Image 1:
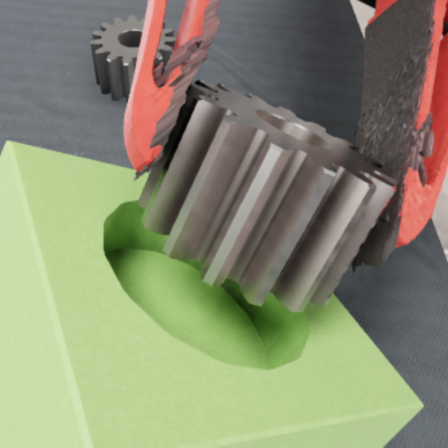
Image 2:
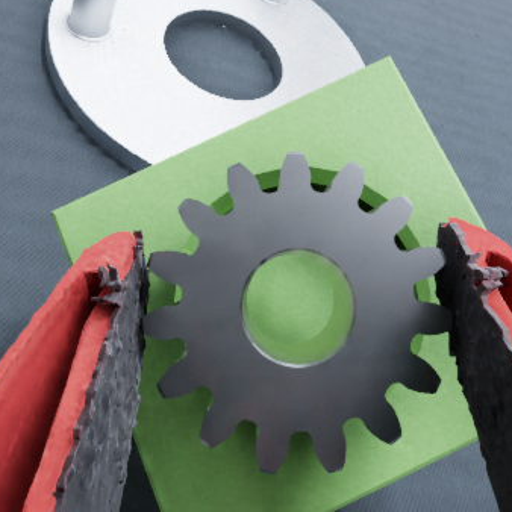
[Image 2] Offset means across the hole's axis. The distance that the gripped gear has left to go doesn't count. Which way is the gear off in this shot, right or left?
It's off to the left.
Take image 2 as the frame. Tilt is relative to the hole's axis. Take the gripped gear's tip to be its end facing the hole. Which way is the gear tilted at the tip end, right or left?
Left
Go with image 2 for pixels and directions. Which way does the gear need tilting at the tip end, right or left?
Right
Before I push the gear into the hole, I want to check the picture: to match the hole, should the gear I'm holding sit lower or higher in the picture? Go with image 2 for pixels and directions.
higher
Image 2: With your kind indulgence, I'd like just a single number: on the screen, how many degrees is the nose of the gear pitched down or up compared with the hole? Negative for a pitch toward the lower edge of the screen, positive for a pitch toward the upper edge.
+4°
